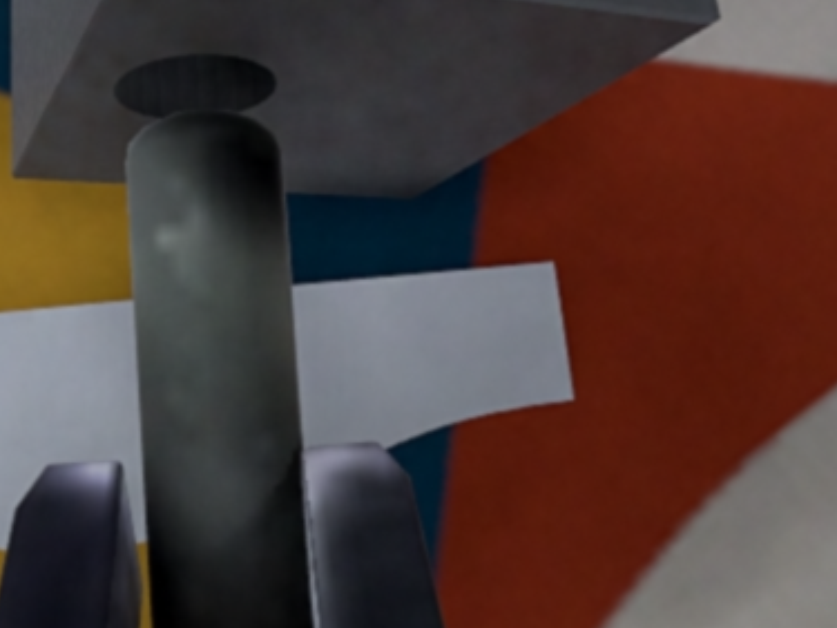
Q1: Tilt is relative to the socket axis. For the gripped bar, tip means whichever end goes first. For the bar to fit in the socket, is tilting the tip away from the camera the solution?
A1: Yes

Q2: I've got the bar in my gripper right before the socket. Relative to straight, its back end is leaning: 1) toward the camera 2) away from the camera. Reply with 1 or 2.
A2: 2

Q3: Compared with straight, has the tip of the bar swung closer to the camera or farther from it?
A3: closer

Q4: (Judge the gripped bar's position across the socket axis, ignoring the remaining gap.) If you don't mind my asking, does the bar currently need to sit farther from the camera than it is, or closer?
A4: farther

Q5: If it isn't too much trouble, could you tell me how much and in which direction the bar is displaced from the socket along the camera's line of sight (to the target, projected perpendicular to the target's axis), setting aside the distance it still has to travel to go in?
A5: 2 mm toward the camera
